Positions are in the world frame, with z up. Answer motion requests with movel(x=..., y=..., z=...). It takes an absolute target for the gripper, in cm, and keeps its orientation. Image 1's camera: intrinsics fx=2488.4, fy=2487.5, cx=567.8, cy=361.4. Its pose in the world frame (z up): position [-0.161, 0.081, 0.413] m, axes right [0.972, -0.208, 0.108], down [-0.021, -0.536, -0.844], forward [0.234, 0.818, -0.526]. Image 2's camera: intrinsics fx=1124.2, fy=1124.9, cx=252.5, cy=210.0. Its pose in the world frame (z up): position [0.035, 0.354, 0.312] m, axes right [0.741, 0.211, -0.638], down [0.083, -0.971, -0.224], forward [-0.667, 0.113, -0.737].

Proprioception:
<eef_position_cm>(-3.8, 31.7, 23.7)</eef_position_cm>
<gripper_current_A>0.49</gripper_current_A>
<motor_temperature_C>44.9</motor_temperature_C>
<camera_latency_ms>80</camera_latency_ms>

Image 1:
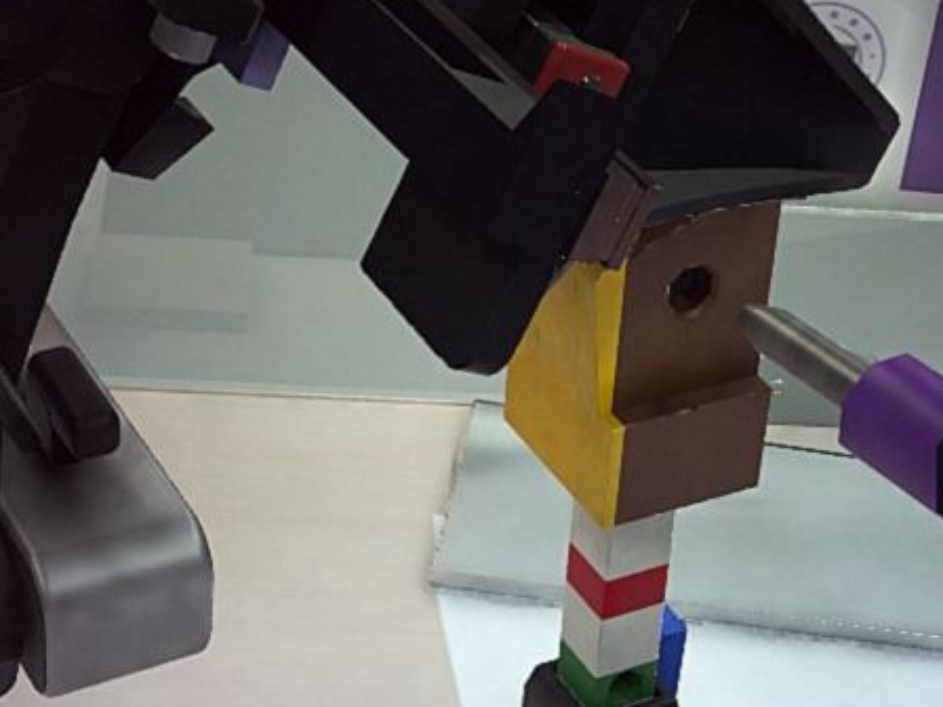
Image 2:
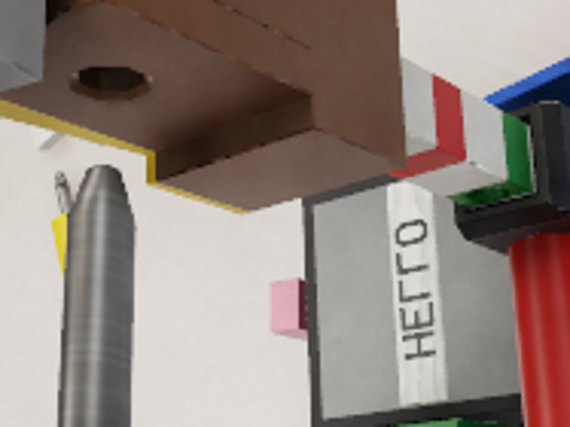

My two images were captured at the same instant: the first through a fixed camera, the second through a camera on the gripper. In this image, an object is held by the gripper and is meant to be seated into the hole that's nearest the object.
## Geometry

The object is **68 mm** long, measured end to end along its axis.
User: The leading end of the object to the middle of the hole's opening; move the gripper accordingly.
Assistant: movel(x=-4.3, y=32.7, z=23.5)

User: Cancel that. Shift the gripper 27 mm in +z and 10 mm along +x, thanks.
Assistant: movel(x=-2.8, y=31.7, z=26.4)
